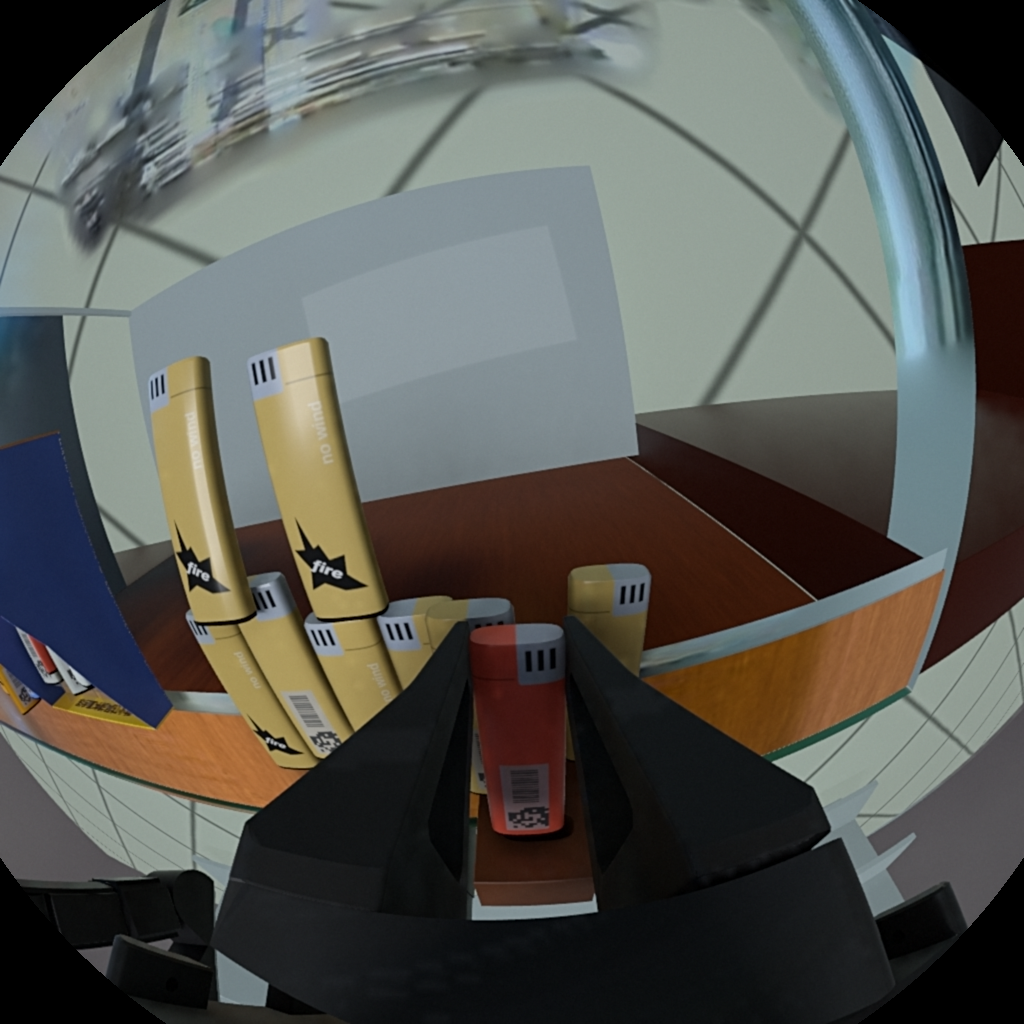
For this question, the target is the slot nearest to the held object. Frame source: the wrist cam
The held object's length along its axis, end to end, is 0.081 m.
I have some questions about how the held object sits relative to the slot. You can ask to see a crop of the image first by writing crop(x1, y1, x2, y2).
crop(350, 560, 670, 880)
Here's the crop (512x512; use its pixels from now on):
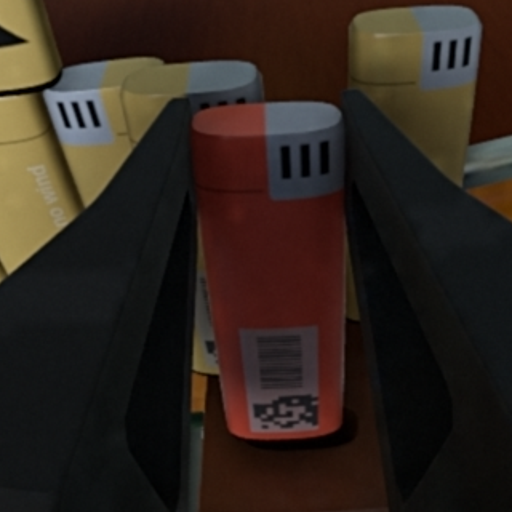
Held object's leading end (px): [284, 423]
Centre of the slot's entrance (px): [300, 427]
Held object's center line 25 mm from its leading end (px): [280, 354]
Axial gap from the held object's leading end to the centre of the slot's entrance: 3 mm
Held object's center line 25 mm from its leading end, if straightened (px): [281, 364]
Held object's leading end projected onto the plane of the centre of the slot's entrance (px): [285, 429]

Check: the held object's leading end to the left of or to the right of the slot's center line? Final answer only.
Left

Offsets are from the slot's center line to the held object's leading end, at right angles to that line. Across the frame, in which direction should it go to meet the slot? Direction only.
right

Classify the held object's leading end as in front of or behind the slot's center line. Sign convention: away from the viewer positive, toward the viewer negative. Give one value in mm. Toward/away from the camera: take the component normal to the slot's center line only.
0

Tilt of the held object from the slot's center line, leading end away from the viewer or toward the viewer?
Toward
